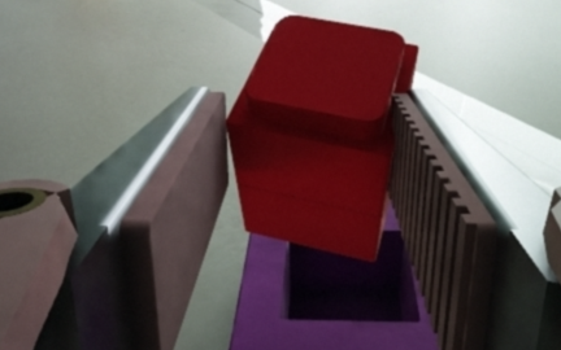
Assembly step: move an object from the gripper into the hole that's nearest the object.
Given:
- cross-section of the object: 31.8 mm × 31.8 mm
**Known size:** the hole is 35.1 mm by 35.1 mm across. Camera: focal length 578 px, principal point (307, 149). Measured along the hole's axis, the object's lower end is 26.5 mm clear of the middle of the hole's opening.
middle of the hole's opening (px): (348, 271)
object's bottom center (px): (325, 193)
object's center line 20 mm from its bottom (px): (326, 141)
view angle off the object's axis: 36 deg
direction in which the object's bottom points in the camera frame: [0.01, 0.64, 0.77]
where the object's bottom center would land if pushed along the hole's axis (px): (324, 271)
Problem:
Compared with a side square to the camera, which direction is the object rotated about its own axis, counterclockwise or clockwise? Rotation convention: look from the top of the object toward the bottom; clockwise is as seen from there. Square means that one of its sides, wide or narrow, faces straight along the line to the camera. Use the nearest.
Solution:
clockwise
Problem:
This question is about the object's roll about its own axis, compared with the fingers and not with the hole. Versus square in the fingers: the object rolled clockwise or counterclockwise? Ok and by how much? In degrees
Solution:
16 deg clockwise
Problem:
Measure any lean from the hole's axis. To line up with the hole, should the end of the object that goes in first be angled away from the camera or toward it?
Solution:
toward
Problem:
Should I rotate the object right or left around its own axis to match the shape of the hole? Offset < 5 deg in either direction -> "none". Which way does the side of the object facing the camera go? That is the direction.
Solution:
right
